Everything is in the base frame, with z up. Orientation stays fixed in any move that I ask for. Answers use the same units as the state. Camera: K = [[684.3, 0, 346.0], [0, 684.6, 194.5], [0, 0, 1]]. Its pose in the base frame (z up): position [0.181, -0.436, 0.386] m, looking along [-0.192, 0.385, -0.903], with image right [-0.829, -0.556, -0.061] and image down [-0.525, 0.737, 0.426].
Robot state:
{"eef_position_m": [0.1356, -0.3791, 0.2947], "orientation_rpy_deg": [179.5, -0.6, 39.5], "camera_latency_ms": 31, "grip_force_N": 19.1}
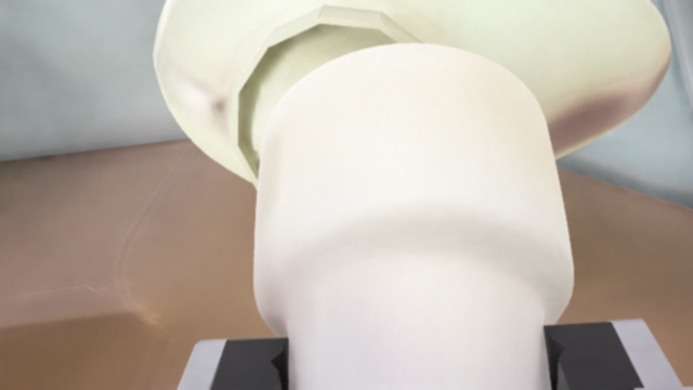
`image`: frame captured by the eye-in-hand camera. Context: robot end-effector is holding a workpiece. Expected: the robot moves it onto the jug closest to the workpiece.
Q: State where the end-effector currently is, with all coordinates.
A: [0.1356, -0.3791, 0.2947]
